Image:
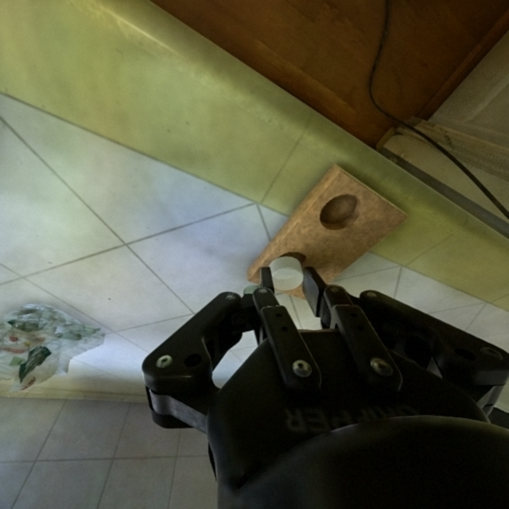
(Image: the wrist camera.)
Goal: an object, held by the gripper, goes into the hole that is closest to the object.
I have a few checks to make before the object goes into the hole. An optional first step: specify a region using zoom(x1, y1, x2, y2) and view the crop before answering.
zoom(240, 210, 340, 310)
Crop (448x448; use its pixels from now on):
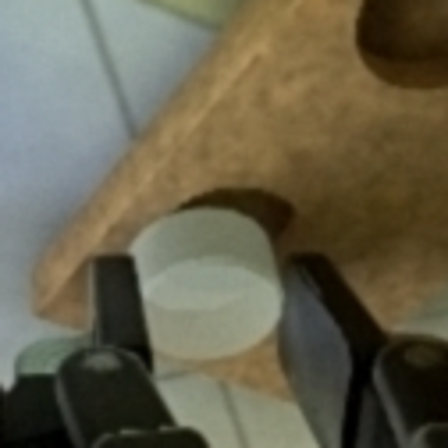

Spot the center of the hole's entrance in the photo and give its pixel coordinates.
[227, 243]

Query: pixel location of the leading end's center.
[198, 261]

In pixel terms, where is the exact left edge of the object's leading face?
[126, 276]

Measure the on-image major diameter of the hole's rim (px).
154 px

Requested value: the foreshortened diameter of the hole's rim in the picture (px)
103 px

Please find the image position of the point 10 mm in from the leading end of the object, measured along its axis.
[206, 302]

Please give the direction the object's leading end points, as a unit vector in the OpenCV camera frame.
[-0.03, -0.66, 0.75]

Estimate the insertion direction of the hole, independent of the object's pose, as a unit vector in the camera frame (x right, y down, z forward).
[-0.04, -0.68, 0.73]

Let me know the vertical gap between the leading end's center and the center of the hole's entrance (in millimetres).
0.7 mm

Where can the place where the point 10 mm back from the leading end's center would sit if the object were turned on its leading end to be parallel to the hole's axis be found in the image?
[206, 303]

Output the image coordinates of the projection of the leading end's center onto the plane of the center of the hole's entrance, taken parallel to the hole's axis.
[197, 259]

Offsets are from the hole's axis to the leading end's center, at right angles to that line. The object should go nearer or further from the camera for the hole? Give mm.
Nearer, 2.6 mm.

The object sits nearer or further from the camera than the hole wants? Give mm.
Further, 2.6 mm.

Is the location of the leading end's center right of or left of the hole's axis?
left

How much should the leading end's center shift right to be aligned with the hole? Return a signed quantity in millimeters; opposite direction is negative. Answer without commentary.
5.9
